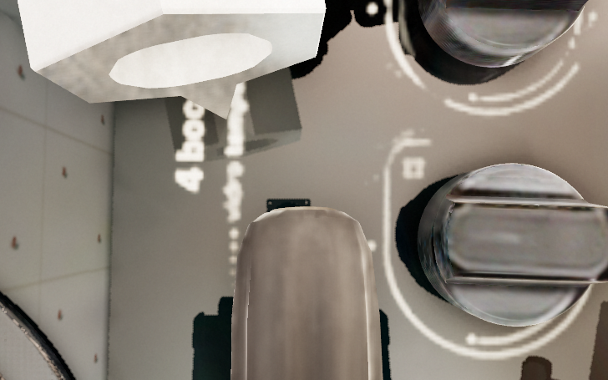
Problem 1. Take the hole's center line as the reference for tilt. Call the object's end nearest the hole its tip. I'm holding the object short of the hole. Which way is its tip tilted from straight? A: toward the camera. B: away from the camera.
B
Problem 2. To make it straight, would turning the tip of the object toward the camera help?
Yes
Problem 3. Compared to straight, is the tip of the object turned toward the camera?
No
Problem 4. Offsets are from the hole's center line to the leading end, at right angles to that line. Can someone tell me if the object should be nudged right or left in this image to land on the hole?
It should be nudged left.
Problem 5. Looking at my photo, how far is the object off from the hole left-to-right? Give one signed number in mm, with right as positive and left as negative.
+14.0 mm
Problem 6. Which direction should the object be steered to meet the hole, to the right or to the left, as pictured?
It should be steered to the left.
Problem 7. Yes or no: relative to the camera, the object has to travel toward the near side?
Yes
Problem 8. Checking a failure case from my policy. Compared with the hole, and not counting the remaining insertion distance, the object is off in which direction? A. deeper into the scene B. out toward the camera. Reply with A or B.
A
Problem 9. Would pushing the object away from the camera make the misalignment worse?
Yes
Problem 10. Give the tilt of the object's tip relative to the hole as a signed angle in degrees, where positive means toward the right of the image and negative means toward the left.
+11°
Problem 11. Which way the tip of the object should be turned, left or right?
It should be turned to the left.
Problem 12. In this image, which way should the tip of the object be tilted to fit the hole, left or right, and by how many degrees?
Left, 11 degrees
